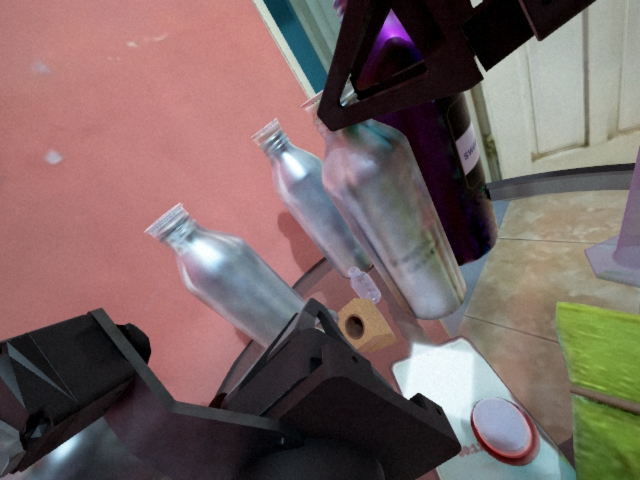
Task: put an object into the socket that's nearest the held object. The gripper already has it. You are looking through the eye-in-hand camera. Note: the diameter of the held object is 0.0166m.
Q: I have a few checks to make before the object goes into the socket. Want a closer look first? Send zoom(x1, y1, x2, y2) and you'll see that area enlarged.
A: zoom(280, 270, 380, 370)
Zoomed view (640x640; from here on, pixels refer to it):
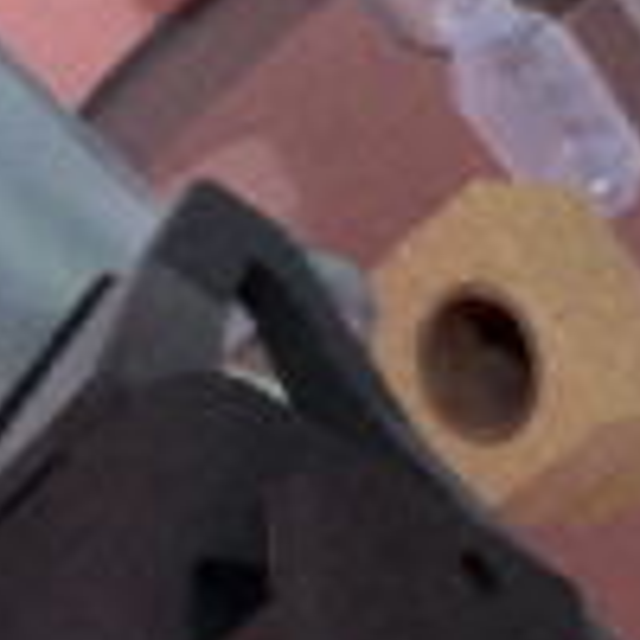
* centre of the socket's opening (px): (476, 362)
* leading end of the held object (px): (324, 325)
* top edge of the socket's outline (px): (468, 295)
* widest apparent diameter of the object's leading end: 134 px
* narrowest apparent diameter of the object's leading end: 100 px
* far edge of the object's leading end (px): (274, 329)
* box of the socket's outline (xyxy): [425, 295, 531, 431]
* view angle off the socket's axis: 36°
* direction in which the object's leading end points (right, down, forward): [0.62, 0.43, 0.65]
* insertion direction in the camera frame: [0.69, 0.19, 0.70]
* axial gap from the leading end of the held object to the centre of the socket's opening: 35.4 mm
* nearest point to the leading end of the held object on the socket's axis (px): (314, 380)
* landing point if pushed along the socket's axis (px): (485, 313)

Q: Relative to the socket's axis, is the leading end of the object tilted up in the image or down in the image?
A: down

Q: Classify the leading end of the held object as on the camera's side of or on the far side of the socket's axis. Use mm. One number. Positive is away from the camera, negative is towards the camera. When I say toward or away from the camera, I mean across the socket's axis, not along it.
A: -2.6
